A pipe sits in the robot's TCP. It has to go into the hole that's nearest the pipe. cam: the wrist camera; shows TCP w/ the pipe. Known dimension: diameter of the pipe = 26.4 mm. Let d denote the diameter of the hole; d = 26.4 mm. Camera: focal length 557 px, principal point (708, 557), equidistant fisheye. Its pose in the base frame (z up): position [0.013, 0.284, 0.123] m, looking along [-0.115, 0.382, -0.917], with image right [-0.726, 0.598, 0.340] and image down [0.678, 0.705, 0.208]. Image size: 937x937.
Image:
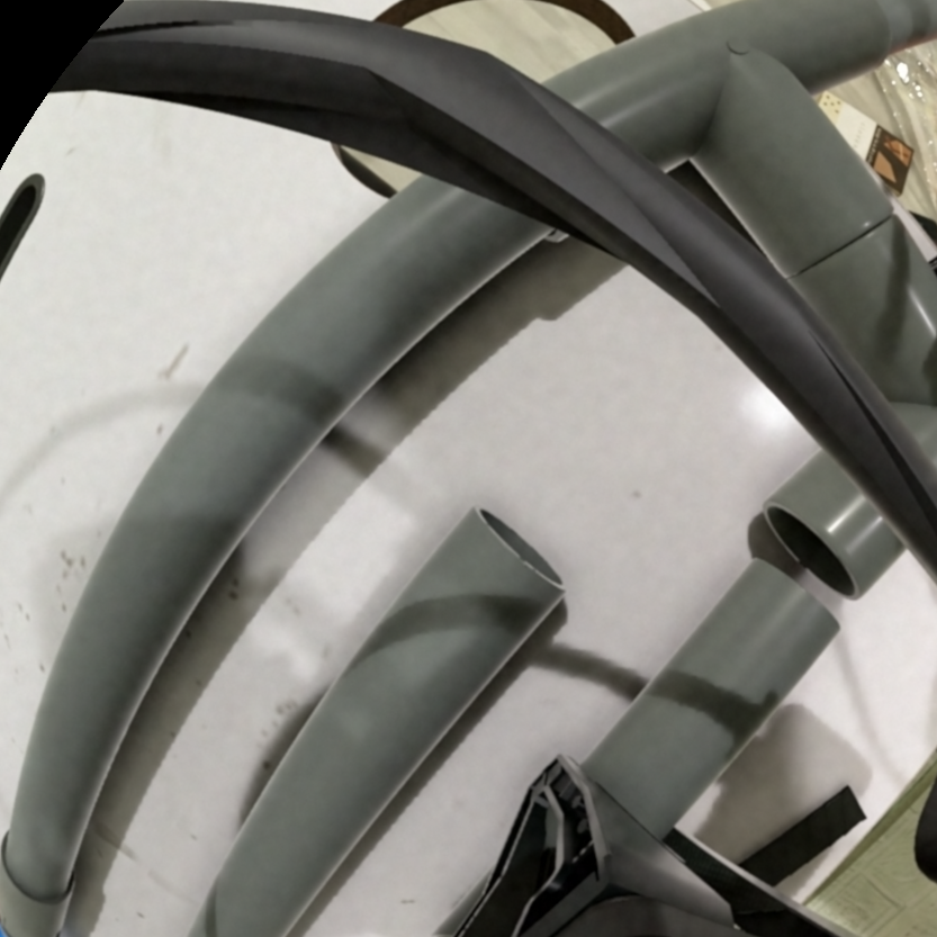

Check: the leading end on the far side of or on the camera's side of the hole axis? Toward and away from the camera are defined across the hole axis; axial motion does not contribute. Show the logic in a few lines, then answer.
Leading end at (796, 594), hole at (810, 551)
Gap along the axis ≈ 9.1 mm
Pushed straight in, it lands at (823, 567)
Its miss has a component of 1.8 px away from the camera
Scale that way ≈ 1.06 px/mm
Offset = 1.8 / 1.06 = 1.7 mm
Answer: far side

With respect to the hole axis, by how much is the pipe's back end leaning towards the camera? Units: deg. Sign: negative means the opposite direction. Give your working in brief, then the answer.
If it were straight, the pipe would be seen about 80° from end-on
It's seen about 82° from end-on
Its back end leans 82 - 80 = 2° away from the camera, so its leading end points towards the camera
Answer: -2

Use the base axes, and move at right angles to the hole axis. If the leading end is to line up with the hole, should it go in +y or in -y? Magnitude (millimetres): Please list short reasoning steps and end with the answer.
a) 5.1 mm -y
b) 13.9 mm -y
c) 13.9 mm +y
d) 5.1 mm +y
Move down in the image ≈ -4.9 mm, along [0.00, 0.86, 0.51]
Move away from the camera ≈ -1.7 mm, along [0.00, 0.51, -0.86]
y: -4.9 × 0.86 + -1.7 × 0.51 = -5.1 mm
Answer: a

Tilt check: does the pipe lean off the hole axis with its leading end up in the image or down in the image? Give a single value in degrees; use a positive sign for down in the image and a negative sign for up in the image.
-7

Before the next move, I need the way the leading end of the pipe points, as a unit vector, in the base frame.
[-0.99, -0.12, -0.03]

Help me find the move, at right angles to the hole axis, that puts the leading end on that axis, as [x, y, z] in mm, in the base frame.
[0.0, -5.1, -1.0]

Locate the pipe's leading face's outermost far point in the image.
(790, 598)

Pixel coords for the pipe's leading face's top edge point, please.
(752, 558)

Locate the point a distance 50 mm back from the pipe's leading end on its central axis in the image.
(659, 758)

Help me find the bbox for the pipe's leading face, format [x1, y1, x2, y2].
[753, 557, 841, 629]

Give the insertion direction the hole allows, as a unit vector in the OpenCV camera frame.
[0.73, -0.68, 0.11]

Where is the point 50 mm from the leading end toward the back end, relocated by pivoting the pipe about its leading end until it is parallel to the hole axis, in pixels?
(639, 742)
